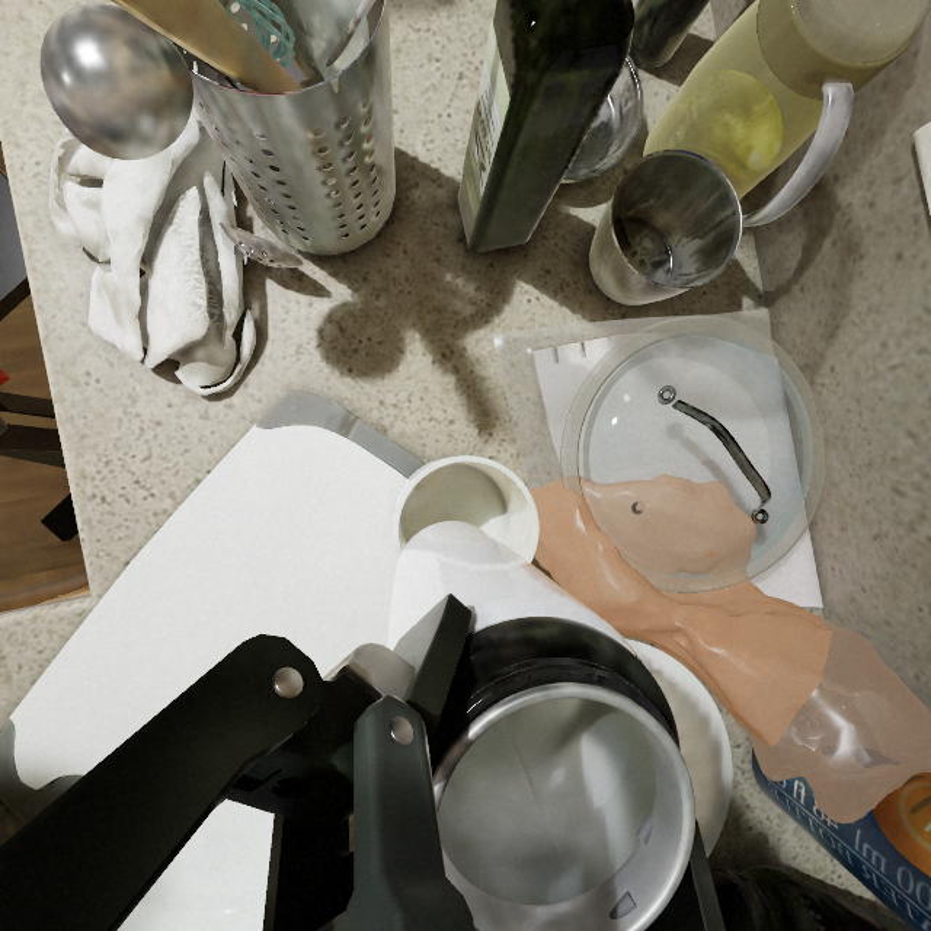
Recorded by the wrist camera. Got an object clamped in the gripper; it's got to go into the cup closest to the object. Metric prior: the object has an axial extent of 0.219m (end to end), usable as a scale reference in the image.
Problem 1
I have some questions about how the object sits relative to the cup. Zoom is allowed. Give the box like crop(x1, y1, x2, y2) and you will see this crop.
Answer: crop(270, 390, 760, 880)
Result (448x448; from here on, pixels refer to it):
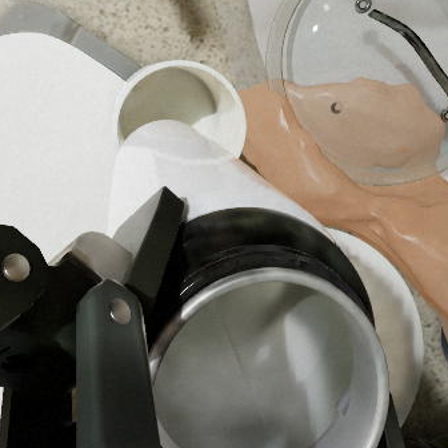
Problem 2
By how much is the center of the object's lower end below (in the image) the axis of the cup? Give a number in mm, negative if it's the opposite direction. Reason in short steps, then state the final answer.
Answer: Leading end at (166,170), cup at (180,127)
Gap along the axis ≈ 3.6 mm
Pushed straight in, it lands at (165,169)
Its miss has a component of 41.5 px down in the image
Scale that way ≈ 1.46 px/mm
Offset = 41.5 / 1.46 = 28.4 mm
Final answer: 28.4
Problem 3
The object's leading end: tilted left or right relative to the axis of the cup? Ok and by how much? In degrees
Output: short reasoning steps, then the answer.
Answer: Leading end at (166,170)
50 mm back along its center line: (174,190)
If it were straight, that would be at (173,189)
The difference has a component of 0.9 px right
At about 1.75 px/mm, that's 0.9 / 1.75 = 0.5 mm
Its tail end leans asin(0.5 / 50) = 1° that way, so its leading end points left
Final answer: 1 deg left
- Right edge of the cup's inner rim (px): (241,127)
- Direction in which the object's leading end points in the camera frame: [-0.13, 0.00, 0.99]
